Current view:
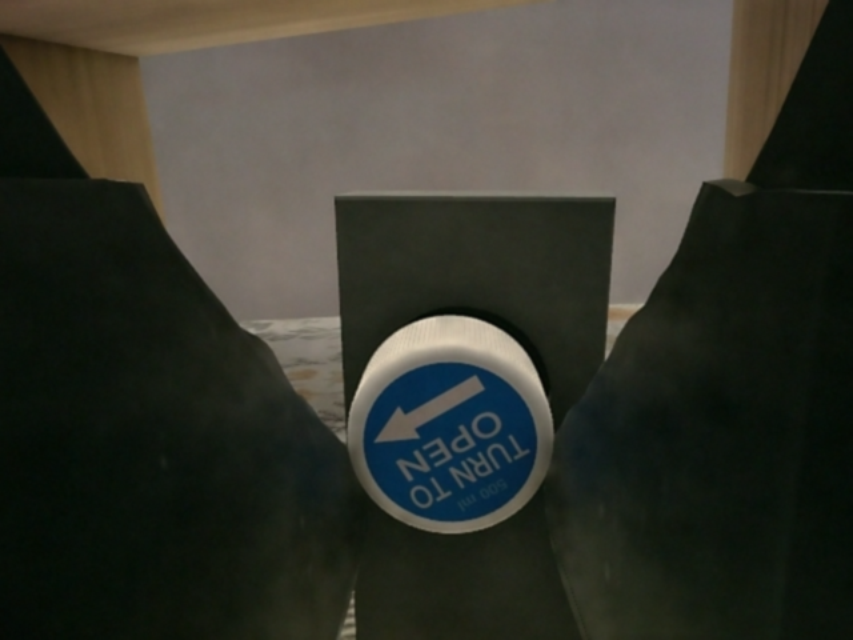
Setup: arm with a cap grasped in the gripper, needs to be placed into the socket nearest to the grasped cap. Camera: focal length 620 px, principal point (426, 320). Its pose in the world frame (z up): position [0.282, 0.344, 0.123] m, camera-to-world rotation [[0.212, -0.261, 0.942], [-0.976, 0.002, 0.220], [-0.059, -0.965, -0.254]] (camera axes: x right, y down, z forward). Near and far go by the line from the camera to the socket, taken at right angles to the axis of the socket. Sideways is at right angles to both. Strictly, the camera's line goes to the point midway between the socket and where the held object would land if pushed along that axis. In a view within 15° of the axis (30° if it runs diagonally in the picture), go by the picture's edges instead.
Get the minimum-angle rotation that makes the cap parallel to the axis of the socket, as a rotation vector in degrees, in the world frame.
[0, 0, -10]
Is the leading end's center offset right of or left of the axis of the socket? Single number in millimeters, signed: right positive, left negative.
-0.9
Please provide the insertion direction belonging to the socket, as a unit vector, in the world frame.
[1.00, 0.00, 0.00]
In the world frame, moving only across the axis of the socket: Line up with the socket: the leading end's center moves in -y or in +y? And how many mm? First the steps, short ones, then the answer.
Move right ≈ 0.9 mm, along [0.00, -0.91, -0.42]
Move away from the camera ≈ 1.5 mm, along [0.00, 0.42, -0.91]
y: 0.9 × -0.91 + 1.5 × 0.42 = -0.2 mm
Answer: -y, 0.2 mm
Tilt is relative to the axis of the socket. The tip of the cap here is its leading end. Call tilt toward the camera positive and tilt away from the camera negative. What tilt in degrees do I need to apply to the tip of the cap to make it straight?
+5°
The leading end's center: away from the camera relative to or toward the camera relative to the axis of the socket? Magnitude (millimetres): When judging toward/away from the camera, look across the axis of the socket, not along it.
toward, 1.5 mm
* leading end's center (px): (450, 403)
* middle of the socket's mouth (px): (461, 390)
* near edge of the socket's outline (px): (495, 314)
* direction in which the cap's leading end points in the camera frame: [0.04, -0.25, 0.97]
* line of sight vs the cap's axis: 22°
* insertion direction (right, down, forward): [0.21, -0.26, 0.94]
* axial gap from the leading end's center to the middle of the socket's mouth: 10.1 mm
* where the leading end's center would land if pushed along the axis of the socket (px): (460, 381)
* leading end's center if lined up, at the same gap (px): (452, 413)
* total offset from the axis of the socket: 1.8 mm
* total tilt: 10°
